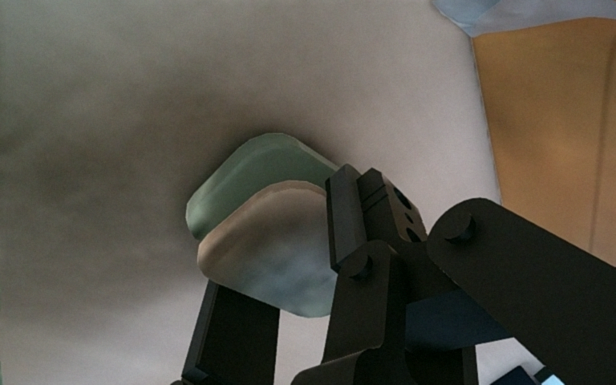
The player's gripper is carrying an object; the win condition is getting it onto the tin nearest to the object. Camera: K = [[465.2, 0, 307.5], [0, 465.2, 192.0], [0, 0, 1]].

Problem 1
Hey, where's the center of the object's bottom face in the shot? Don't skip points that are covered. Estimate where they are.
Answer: (304, 253)
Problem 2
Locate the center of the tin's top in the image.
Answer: (289, 218)
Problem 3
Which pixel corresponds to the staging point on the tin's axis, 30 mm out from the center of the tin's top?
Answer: (328, 303)
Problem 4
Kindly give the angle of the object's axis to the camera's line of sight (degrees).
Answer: 51°
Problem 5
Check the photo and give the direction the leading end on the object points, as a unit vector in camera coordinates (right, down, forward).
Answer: [-0.19, -0.67, 0.72]
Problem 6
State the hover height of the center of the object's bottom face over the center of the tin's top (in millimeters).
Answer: 13.0 mm
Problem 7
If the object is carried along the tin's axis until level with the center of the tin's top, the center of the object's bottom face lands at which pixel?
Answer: (289, 219)
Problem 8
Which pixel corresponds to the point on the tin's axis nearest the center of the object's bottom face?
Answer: (304, 251)
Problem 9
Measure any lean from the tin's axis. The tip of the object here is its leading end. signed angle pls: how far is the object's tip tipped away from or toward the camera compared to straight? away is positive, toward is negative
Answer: +5°
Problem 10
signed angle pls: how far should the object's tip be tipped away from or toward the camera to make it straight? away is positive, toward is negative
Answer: -5°
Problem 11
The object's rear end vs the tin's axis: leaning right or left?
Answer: Left
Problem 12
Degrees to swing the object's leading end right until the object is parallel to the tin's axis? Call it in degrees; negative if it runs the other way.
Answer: -9
